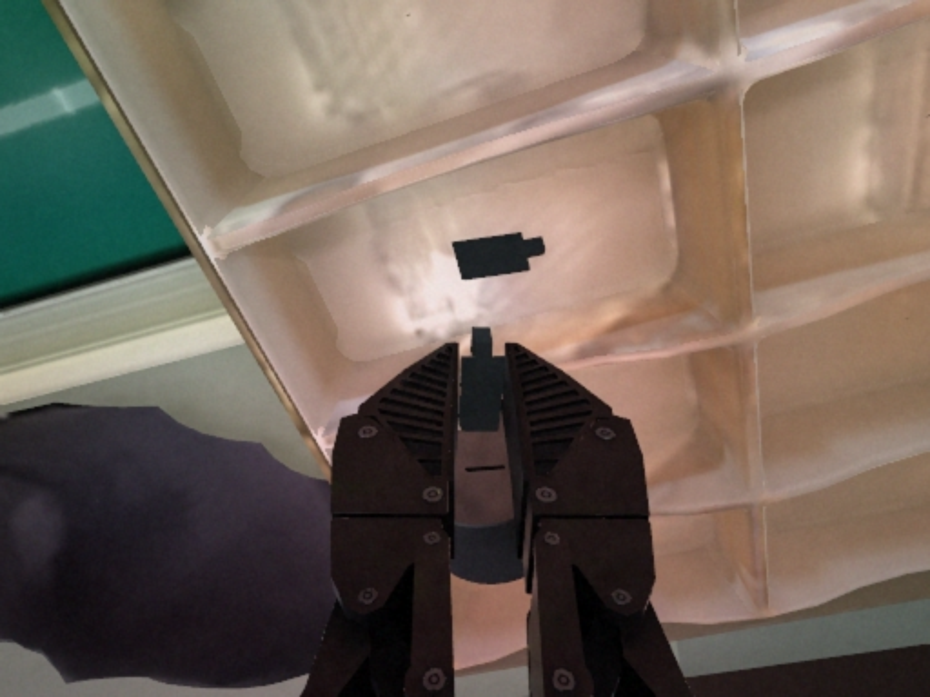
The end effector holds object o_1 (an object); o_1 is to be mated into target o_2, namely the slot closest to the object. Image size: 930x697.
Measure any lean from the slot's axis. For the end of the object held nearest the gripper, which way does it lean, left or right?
right

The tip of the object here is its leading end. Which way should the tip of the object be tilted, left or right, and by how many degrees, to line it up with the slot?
Right, 10 degrees

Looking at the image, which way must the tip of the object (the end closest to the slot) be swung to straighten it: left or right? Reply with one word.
right
